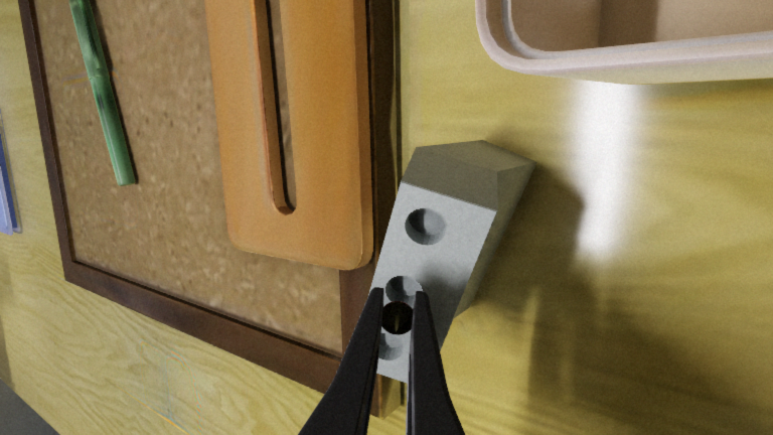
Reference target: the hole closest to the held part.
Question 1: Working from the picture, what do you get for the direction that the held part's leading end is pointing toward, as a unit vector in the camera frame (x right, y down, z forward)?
[0.06, -0.23, 0.97]

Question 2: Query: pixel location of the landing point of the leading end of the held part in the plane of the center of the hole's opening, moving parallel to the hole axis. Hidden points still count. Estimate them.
(403, 292)

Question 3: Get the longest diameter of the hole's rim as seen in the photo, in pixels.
39

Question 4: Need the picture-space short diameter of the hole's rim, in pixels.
31

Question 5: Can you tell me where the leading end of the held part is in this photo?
(397, 314)

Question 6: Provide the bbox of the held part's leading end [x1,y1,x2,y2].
[381, 299, 414, 329]

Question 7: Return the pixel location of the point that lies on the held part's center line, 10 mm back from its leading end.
(396, 329)

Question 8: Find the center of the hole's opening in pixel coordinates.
(404, 291)

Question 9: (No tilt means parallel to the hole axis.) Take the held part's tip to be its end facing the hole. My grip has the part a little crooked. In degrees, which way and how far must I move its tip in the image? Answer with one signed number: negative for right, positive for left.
-4°

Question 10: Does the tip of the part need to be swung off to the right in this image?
Yes.

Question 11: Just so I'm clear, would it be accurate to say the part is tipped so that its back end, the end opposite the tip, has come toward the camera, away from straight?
Yes

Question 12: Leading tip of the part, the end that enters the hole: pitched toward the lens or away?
Away
